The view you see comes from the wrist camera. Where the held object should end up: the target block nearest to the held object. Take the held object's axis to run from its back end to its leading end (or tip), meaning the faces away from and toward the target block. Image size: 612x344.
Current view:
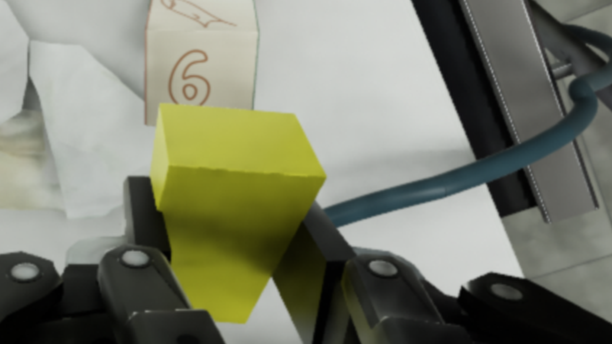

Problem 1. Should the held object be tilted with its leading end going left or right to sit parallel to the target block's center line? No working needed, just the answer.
Right
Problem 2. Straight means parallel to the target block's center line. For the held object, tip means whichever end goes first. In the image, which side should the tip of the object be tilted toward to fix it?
Right
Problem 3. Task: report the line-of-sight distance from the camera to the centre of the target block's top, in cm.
20.3 cm
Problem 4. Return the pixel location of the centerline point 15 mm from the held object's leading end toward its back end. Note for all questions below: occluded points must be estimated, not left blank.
(214, 261)
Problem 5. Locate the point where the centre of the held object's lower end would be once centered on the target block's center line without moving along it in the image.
(197, 159)
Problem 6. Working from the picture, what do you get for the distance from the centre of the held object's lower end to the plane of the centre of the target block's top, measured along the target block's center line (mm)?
41.3
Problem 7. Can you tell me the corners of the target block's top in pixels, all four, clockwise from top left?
(143, 29), (261, 31), (252, 131), (143, 127)
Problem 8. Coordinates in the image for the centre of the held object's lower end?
(206, 221)
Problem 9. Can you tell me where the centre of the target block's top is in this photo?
(199, 81)
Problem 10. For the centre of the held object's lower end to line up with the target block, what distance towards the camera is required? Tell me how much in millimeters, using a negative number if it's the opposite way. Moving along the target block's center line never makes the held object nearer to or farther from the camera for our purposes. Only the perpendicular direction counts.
+17.2
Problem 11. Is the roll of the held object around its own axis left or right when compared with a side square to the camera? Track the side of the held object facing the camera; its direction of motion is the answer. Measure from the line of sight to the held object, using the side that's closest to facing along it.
Right
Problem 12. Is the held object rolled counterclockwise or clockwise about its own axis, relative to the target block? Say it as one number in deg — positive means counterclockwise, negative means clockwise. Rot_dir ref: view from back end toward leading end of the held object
-6
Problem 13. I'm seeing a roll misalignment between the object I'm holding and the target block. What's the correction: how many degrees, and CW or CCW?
6° CCW
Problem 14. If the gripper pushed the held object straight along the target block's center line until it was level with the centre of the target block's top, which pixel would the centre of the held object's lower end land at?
(206, 136)
